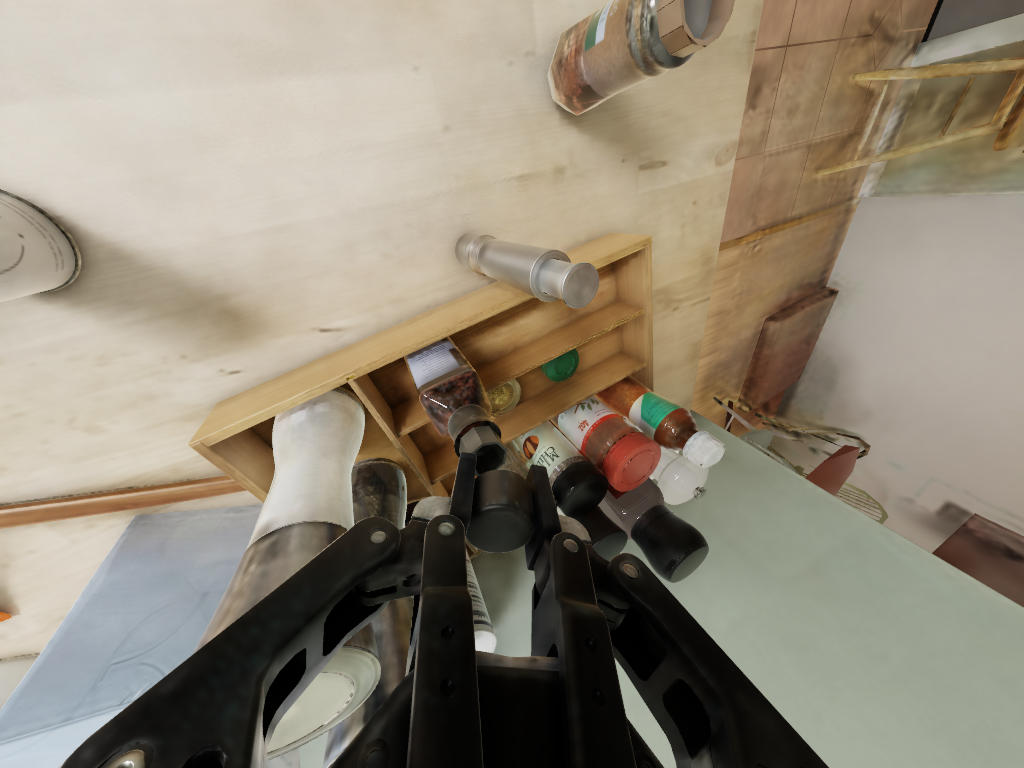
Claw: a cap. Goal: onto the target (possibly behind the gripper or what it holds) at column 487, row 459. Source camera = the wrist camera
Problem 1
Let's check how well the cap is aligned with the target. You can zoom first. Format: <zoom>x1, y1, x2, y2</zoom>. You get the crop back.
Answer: <zoom>390, 400, 570, 580</zoom>
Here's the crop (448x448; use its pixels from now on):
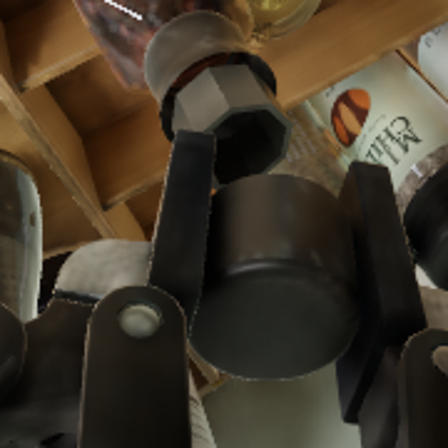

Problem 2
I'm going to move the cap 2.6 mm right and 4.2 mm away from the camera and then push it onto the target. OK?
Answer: Not yet. Tilt the cap's back end 21° right and 9° away from the camera, pivoting on its leading end. Then make that move, and guide it straight on.

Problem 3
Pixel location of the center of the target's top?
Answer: [243, 147]

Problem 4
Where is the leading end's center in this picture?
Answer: [272, 232]

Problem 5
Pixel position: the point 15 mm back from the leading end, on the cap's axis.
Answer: [272, 308]

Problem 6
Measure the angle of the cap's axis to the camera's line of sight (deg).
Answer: 47°

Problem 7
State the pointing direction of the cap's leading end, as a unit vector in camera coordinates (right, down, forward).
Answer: [-0.03, -0.46, 0.89]

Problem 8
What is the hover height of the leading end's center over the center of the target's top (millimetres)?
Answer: 24.8 mm

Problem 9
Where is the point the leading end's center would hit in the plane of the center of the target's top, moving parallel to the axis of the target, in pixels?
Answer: [224, 141]

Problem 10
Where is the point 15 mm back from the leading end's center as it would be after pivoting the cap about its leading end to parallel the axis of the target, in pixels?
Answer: [309, 302]
